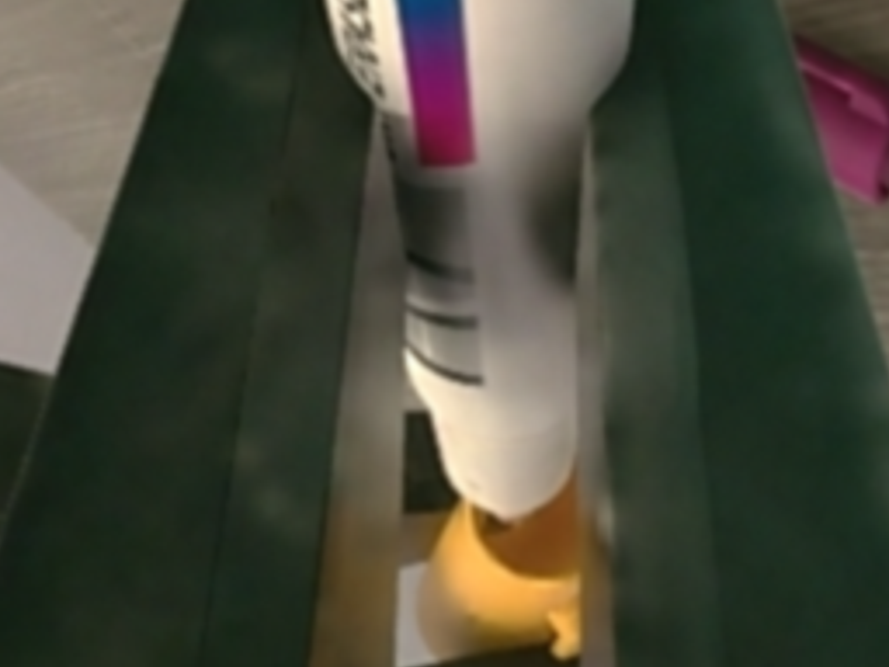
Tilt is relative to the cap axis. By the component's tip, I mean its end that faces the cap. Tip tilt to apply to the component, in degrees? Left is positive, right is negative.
+7°
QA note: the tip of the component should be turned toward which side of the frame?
Left
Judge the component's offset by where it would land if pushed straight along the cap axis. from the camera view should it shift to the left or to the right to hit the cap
to the right
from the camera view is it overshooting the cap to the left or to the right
to the left
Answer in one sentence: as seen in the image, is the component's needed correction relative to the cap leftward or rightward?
Its needed correction is rightward.
